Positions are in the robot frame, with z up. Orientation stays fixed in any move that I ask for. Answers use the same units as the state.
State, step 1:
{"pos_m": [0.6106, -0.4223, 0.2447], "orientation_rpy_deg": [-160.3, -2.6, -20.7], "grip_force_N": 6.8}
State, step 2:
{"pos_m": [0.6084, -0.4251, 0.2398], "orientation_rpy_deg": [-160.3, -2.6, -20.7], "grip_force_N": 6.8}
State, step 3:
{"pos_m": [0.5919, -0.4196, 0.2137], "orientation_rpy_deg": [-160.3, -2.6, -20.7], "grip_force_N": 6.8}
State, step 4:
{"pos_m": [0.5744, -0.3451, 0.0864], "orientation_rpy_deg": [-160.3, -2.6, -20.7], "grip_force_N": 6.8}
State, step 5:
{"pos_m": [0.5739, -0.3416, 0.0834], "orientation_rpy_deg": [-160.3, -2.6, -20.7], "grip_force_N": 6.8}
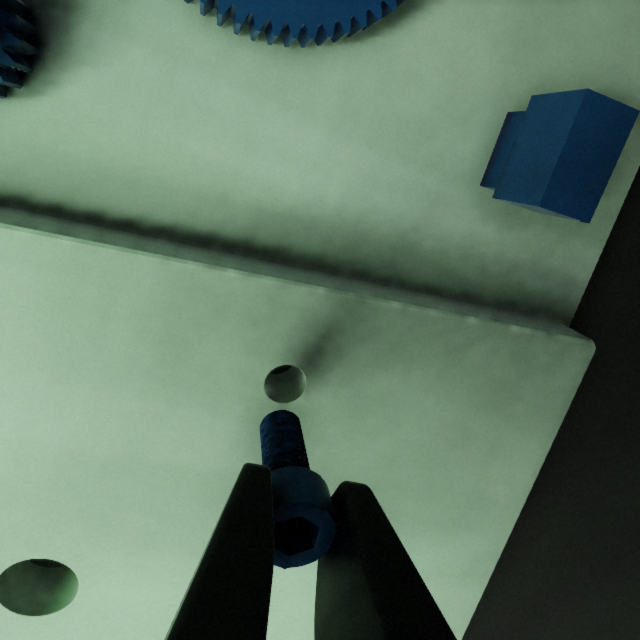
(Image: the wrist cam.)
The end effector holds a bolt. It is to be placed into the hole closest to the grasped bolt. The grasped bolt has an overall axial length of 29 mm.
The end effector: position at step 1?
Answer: [0.6106, -0.4223, 0.2447]

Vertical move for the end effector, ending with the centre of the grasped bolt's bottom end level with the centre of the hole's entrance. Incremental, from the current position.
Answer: [0.0000, 0.0000, -0.0098]
